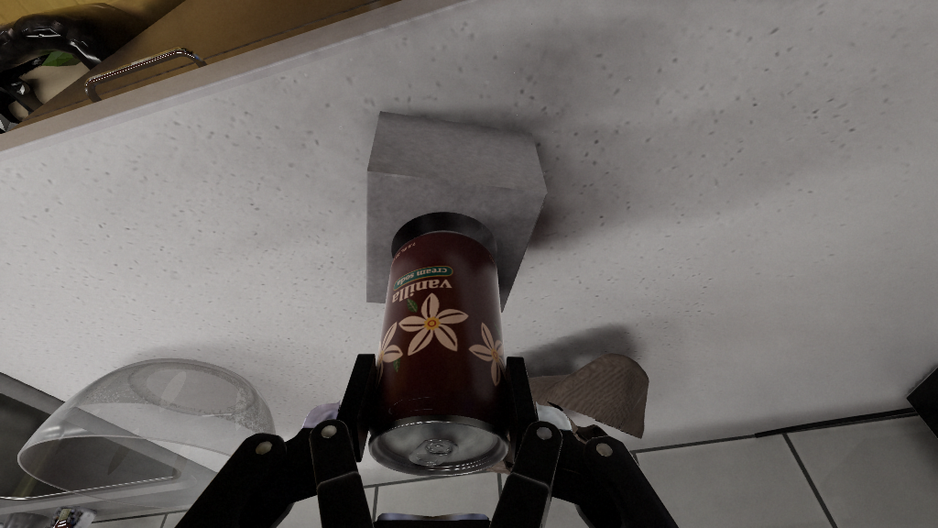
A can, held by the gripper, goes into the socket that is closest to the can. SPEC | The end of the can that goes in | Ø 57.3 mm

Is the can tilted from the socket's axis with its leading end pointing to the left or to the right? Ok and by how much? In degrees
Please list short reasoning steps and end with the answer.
Leading end at (444, 261)
50 mm back along its center line: (442, 335)
If it were straight, that would be at (444, 336)
The difference has a component of 2.3 px to the left
At about 2.1 px/mm, that's 2.3 / 2.1 = 1.1 mm
Its back end leans asin(1.1 / 50) = 1° that way, so its leading end points to the right
=> 1° right
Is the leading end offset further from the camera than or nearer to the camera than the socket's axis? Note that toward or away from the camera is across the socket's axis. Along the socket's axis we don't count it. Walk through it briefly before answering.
Leading end at (444, 261), socket at (444, 252)
Gap along the axis ≈ 2.3 mm
Pushed straight in, it lands at (444, 258)
Its miss has a component of 5.6 px further from the camera
Scale that way ≈ 1.26 px/mm
Offset = 5.6 / 1.26 = 4.4 mm
=> further
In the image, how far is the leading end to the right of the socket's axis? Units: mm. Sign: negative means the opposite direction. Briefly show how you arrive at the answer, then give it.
Leading end at (444, 261), socket at (444, 252)
Gap along the axis ≈ 2.3 mm
Pushed straight in, it lands at (444, 258)
Its miss has a component of 0.2 px to the right
Scale that way ≈ 1.8 px/mm
Offset = 0.2 / 1.8 = 0.1 mm
=> 0.1
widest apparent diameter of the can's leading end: 85 px
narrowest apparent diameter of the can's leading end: 60 px
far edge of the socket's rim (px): (444, 286)
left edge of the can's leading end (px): (402, 260)
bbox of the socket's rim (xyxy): [391, 212, 497, 286]
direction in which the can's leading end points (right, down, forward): [-0.02, -0.71, 0.70]
